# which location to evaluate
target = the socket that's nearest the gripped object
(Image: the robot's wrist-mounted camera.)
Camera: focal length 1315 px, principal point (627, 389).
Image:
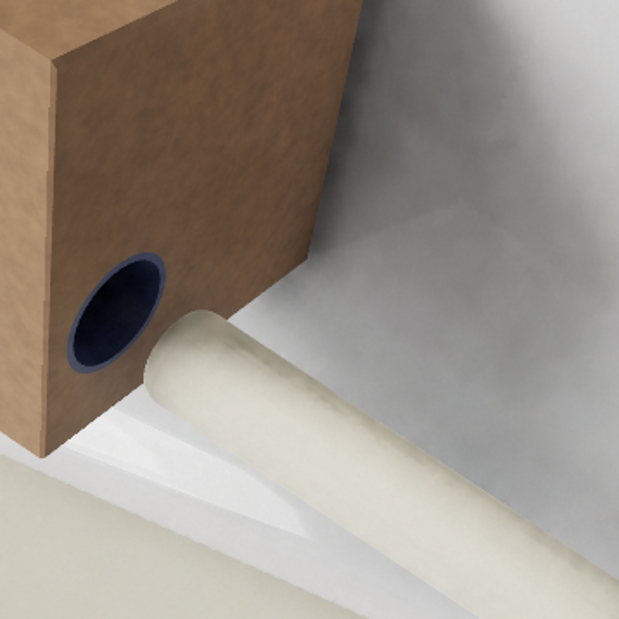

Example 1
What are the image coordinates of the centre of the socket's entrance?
(117, 313)
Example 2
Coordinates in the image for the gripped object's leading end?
(169, 346)
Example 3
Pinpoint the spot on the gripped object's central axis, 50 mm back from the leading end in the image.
(484, 555)
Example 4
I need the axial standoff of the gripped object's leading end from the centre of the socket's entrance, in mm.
6.0 mm
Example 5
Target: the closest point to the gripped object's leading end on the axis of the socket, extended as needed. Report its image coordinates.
(154, 337)
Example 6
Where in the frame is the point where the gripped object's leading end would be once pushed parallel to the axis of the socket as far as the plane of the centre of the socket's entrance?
(133, 323)
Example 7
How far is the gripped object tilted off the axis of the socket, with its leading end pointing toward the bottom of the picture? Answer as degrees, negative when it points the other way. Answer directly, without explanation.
0
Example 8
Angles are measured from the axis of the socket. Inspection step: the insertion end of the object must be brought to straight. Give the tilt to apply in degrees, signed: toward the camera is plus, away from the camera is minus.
-5°
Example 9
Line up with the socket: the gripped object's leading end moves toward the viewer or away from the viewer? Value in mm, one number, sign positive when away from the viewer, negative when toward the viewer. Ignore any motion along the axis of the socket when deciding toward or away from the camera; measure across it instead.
-5.2
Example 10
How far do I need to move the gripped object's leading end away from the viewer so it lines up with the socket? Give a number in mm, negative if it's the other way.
-5.2
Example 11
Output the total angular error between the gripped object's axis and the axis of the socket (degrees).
5°
